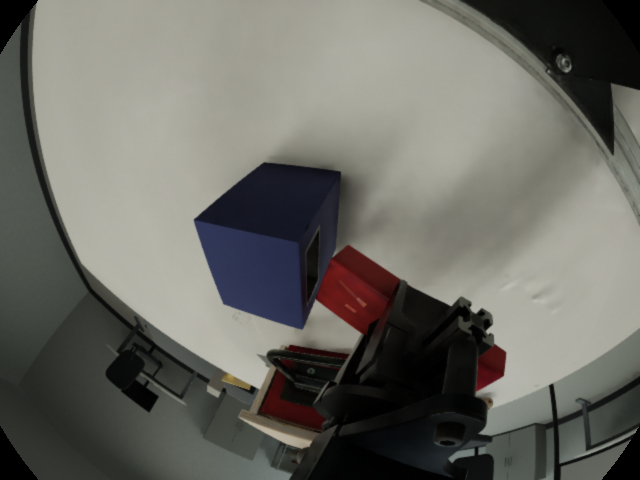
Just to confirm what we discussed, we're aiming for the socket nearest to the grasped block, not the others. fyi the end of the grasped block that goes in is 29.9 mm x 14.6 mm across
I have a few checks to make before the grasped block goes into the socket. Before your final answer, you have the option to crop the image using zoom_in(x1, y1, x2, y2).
zoom_in(280, 210, 410, 340)
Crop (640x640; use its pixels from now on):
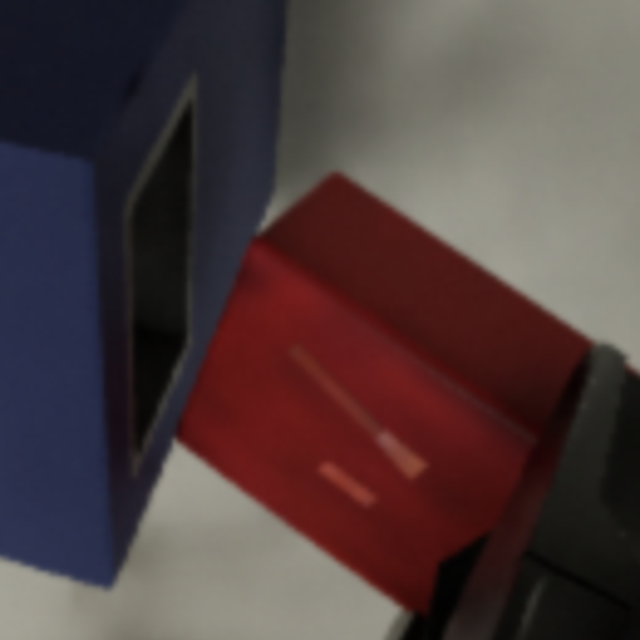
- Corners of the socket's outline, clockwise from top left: (193, 93), (187, 340), (135, 462), (129, 214)
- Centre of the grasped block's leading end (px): (245, 305)
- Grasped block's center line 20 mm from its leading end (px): (416, 429)
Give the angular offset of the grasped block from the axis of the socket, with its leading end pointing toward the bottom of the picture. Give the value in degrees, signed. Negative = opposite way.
-23.0
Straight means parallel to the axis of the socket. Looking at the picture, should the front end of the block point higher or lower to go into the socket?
lower
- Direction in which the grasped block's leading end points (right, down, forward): [-0.78, -0.55, 0.31]
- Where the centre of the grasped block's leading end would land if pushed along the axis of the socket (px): (168, 287)
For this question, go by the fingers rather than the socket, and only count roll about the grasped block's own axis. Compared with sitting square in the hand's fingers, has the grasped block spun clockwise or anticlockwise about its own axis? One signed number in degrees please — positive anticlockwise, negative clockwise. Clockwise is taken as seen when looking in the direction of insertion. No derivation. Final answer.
1.9
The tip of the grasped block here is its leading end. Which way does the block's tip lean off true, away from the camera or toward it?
Away
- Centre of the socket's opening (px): (162, 286)
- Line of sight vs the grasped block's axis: 77.8 degrees
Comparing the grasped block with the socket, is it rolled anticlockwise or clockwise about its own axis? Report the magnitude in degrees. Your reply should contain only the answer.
4.6 degrees clockwise
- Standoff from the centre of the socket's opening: 0.8 cm
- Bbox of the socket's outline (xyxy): [129, 93, 193, 462]
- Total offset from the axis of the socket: 0.3 cm
